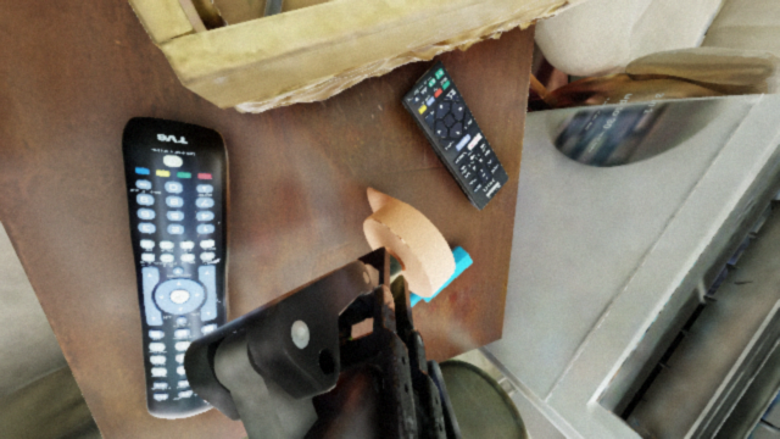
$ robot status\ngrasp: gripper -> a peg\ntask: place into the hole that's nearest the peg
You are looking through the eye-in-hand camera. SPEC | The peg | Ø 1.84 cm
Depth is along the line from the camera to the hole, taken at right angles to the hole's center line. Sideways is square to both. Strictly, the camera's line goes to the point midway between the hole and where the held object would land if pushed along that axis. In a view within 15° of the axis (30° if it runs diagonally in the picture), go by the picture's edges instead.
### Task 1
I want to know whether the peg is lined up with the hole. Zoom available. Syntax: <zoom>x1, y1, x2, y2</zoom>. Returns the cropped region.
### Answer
<zoom>320, 200, 450, 330</zoom>
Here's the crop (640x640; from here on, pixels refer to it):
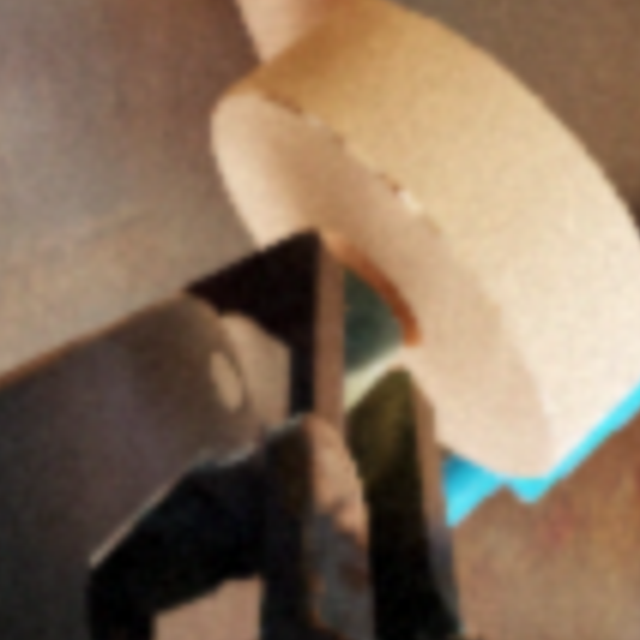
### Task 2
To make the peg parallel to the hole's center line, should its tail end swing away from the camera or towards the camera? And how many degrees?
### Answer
away, 4°
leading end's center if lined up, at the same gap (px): (350, 306)
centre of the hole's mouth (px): (368, 290)
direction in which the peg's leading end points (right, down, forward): [0.64, -0.62, 0.45]
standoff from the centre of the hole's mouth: 3 mm
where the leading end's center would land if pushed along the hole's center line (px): (369, 283)
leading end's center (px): (351, 299)
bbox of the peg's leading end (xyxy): [298, 247, 406, 350]
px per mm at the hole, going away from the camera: 2.2
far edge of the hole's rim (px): (352, 304)
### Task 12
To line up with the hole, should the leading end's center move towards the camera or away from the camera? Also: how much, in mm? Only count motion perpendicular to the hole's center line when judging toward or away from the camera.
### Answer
Hard to tell from this view: probably between 5 mm towards and 7 mm away. I'd look again from closer, or from another side.
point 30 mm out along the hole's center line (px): (195, 440)
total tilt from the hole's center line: 8°
